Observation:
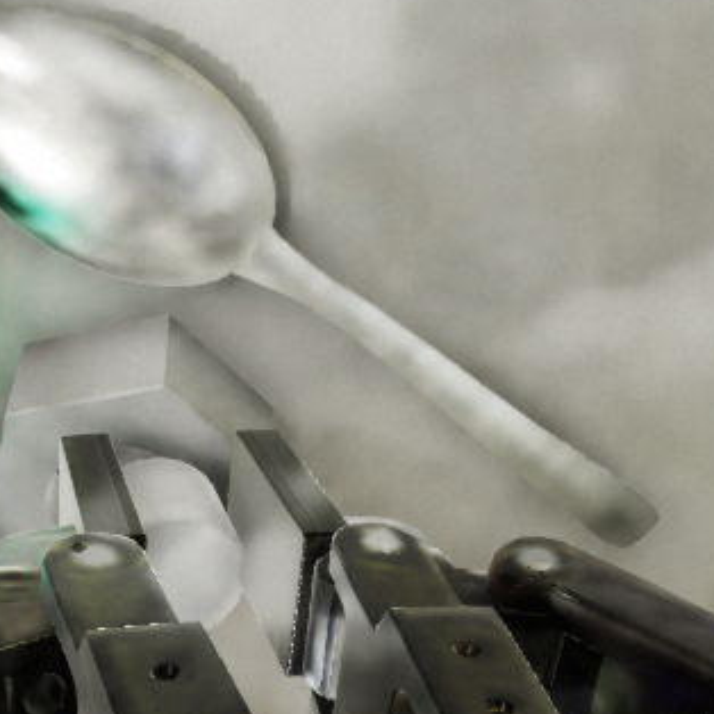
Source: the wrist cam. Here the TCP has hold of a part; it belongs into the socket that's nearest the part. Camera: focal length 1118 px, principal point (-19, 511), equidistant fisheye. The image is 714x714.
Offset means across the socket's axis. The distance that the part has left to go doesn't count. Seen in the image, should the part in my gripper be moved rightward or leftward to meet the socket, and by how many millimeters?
Leftward, 5 mm
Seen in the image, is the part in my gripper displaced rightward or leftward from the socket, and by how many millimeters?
Rightward, 5 mm
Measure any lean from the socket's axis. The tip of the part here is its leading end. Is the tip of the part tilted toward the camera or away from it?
away
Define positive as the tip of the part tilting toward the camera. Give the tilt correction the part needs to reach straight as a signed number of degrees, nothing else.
12
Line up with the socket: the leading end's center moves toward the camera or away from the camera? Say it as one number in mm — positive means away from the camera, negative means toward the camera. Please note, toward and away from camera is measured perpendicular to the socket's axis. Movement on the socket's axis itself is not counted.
+2
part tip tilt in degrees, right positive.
-15
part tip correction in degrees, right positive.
15
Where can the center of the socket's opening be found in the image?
(122, 506)
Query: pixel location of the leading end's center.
(149, 520)
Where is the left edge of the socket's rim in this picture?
(46, 497)
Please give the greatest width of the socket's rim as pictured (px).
153 px
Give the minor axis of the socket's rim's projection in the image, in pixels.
113 px
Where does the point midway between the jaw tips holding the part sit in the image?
(164, 501)
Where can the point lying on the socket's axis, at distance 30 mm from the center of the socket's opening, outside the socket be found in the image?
(104, 642)
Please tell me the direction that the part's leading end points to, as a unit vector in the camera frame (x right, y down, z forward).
[-0.09, -0.53, 0.85]
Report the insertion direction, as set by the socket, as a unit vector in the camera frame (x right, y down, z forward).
[0.18, -0.68, 0.72]
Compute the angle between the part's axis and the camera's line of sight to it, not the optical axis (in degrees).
35 degrees
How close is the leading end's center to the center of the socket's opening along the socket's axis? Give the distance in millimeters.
4 mm
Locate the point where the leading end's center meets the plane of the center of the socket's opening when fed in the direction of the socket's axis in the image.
(151, 502)
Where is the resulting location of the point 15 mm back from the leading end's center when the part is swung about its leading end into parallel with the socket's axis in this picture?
(142, 586)
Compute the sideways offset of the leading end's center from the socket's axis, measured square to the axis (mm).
5 mm
